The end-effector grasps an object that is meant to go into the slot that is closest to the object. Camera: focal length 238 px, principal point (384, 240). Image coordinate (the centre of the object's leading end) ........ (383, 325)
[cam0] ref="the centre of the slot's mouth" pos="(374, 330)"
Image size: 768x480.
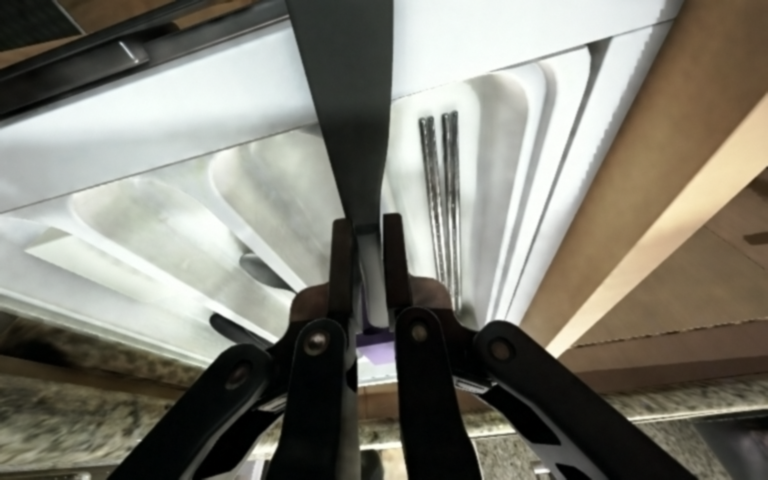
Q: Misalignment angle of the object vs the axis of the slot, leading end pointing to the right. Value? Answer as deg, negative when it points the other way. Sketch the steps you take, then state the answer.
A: Leading end at (383, 325)
50 mm back along its center line: (379, 297)
If it were straight, that would be at (363, 294)
The difference has a component of 15.7 px to the right
At about 1.61 px/mm, that's 15.7 / 1.61 = 9.8 mm
Its tail end leans asin(9.8 / 50) = 11° that way, so its leading end points to the left
Final answer: -11
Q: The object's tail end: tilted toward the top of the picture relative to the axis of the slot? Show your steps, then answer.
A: Leading end at (383, 325)
50 mm back along its center line: (379, 297)
If it were straight, that would be at (363, 294)
The difference has a component of 3.6 px toward the bottom of the picture
At about 1.52 px/mm, that's 3.6 / 1.52 = 2.4 mm
Its tail end leans asin(2.4 / 50) = 3° that way, so its leading end points toward the top of the picture
Final answer: no
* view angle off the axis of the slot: 25°
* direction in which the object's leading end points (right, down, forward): [0.05, 0.61, 0.79]
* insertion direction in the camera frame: [0.24, 0.63, 0.74]
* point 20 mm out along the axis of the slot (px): (367, 320)
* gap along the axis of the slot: 9.3 mm
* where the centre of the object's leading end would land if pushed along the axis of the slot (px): (386, 329)
